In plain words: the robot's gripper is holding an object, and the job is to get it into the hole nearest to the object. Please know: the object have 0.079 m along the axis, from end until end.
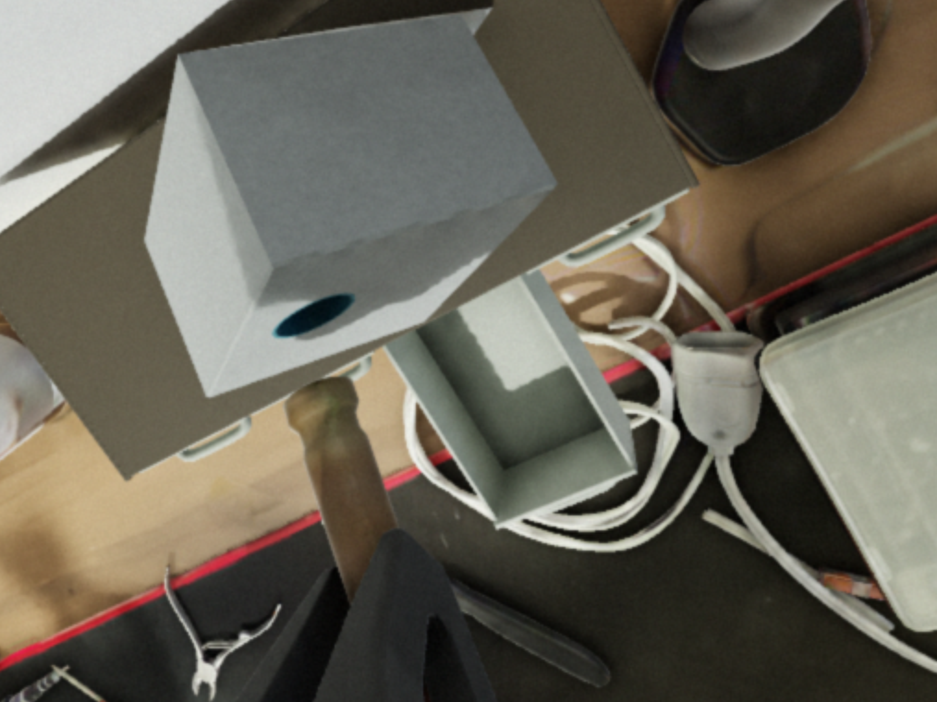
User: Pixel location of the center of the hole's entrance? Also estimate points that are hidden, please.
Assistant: [314, 316]

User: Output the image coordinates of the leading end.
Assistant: [315, 389]

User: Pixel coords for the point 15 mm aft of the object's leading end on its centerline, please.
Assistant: [343, 462]

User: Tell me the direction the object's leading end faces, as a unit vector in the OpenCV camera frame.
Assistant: [-0.37, -0.83, 0.41]

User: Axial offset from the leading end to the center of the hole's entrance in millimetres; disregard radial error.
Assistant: 10.9 mm

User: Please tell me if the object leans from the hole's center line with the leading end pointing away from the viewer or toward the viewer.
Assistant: Away

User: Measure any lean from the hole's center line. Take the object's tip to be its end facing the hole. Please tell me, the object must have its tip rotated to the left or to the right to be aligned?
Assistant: To the left.

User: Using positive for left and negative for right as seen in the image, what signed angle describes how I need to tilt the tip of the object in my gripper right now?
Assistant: 3°

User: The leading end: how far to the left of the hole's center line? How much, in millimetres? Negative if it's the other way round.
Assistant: 5.2

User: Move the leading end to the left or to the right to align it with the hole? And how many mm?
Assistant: 5.2 mm right

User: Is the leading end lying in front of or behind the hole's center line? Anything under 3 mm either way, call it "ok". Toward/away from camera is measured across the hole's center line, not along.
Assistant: Behind

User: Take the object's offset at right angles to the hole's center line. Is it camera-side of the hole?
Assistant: No.
